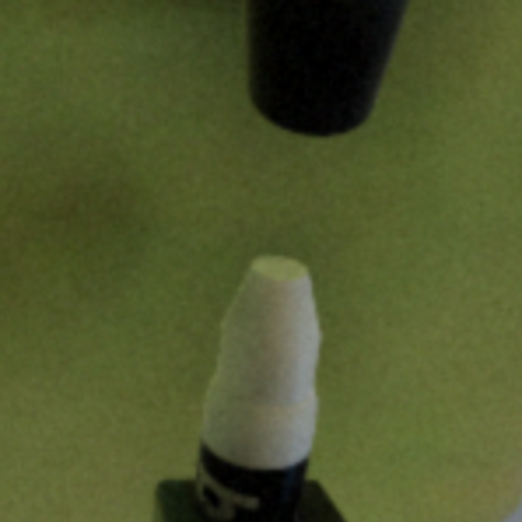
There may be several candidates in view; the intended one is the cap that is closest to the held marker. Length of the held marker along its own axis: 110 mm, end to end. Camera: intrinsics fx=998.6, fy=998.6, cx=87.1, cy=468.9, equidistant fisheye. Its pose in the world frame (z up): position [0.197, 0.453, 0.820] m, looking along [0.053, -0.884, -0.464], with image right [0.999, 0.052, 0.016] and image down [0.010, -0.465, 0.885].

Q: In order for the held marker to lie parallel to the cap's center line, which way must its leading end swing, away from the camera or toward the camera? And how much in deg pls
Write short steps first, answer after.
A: Leading end at (279, 267)
30 mm back along its center line: (255, 444)
If it were straight, that would be at (259, 380)
The difference has a component of 74.6 px toward the camera
At about 5.37 px/mm, that's 74.6 / 5.37 = 13.9 mm
Its rear end leans asin(13.9 / 30) = 28° that way, so its leading end points away from the camera
=> 28° toward
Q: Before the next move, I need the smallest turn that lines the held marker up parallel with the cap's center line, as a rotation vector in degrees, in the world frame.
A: [27, 3, 5]
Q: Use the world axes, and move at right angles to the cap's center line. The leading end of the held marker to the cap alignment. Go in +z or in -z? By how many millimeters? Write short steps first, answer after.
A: Move right ≈ 0.2 mm, along [0.96, 0.09, 0.26]
Move away from the camera ≈ 2.3 mm, along [0.26, 0.04, -0.97]
z: 0.2 × 0.26 + 2.3 × -0.97 = -2.2 mm
=> 2.2 mm -z
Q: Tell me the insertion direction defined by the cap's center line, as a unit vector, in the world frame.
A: [-0.10, 0.99, 0.02]
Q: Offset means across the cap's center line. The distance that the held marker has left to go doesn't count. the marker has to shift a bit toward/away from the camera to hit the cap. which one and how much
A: away, 2.3 mm
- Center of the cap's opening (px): (310, 91)
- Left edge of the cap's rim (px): (248, 81)
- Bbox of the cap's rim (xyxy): [248, 52, 372, 134]
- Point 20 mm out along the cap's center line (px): (292, 203)
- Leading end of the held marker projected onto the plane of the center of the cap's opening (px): (306, 103)
